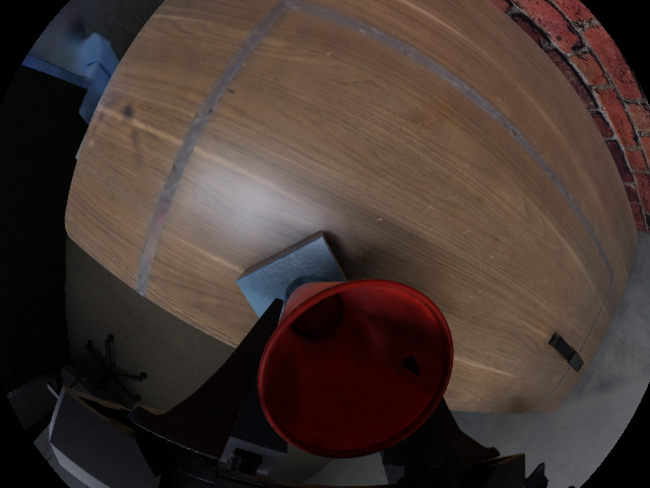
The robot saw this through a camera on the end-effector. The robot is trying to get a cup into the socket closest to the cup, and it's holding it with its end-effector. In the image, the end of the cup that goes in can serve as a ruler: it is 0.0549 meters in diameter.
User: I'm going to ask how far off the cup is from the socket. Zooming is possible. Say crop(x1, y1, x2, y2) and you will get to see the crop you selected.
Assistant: crop(130, 168, 450, 488)
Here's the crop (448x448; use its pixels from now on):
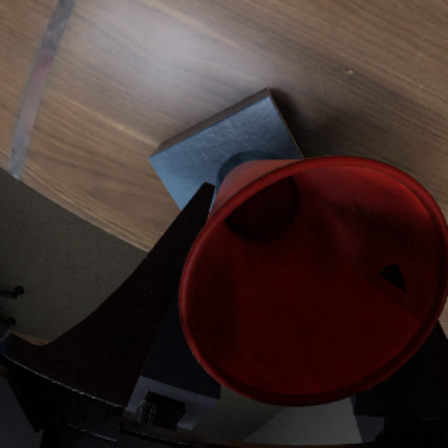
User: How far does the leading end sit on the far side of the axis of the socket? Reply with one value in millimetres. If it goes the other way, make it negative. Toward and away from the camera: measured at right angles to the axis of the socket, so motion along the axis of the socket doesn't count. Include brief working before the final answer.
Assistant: Leading end at (258, 200), socket at (253, 186)
Gap along the axis ≈ 37.9 mm
Pushed straight in, it lands at (257, 176)
Its miss has a component of 9.4 px toward the camera
Scale that way ≈ 1.24 px/mm
Offset = 9.4 / 1.24 = 7.6 mm
Final answer: -7.6
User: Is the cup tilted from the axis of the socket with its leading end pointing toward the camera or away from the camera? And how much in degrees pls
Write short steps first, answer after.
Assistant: Leading end at (258, 200)
50 mm back along its center line: (272, 219)
If it were straight, that would be at (260, 244)
The difference has a component of 21.9 px toward the camera
At about 1.7 px/mm, that's 21.9 / 1.7 = 12.9 mm
Its rear end leans asin(12.9 / 50) = 15° that way, so its leading end points away from the camera
Final answer: Away, 15°
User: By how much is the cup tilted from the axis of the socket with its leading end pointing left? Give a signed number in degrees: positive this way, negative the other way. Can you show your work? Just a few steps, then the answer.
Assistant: Leading end at (258, 200)
50 mm back along its center line: (272, 219)
If it were straight, that would be at (260, 244)
The difference has a component of 12.4 px right
At about 2.05 px/mm, that's 12.4 / 2.05 = 6.0 mm
Its rear end leans asin(6.0 / 50) = 7° that way, so its leading end points left
Final answer: 7
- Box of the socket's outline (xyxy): [215, 149, 292, 219]
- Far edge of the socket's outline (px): (254, 219)
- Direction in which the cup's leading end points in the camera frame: [-0.17, 0.07, 0.98]
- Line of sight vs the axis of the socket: 24°
